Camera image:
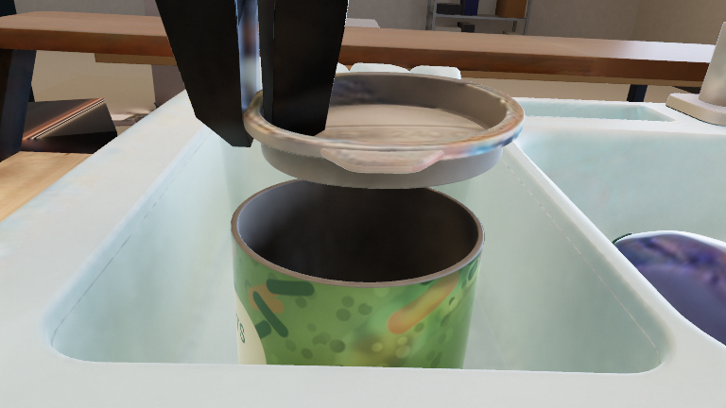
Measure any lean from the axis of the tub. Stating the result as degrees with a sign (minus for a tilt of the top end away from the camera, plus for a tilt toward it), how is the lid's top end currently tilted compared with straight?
+3°

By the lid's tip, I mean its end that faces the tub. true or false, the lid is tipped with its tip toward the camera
false

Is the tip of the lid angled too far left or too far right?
Too far right

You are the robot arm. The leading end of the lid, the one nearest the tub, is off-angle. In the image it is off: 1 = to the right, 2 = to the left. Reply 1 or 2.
1

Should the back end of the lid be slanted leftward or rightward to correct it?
It should be slanted rightward.

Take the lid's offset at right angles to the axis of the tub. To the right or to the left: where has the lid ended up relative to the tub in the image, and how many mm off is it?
To the right, 4.5 mm

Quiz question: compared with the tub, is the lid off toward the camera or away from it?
Away from it

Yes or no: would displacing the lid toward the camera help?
Yes
